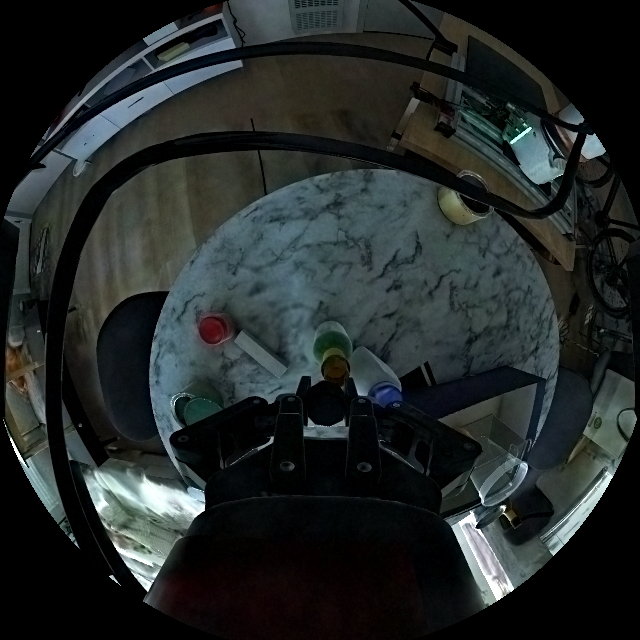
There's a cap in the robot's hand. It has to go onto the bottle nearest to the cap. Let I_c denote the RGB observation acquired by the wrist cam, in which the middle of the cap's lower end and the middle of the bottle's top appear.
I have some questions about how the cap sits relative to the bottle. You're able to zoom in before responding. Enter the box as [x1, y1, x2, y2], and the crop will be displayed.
[290, 340, 390, 440]
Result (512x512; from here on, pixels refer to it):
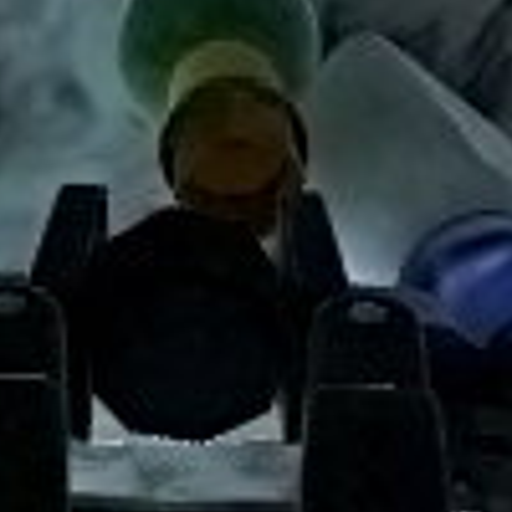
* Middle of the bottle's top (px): (240, 190)
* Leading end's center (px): (186, 286)
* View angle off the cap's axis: 28°
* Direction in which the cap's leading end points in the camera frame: [0.03, -0.16, 0.99]
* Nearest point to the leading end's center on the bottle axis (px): (252, 274)
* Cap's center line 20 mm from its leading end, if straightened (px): (188, 357)
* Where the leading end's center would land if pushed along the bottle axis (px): (183, 200)
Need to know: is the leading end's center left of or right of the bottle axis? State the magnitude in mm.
Left, 9 mm
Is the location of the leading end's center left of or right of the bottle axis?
Left
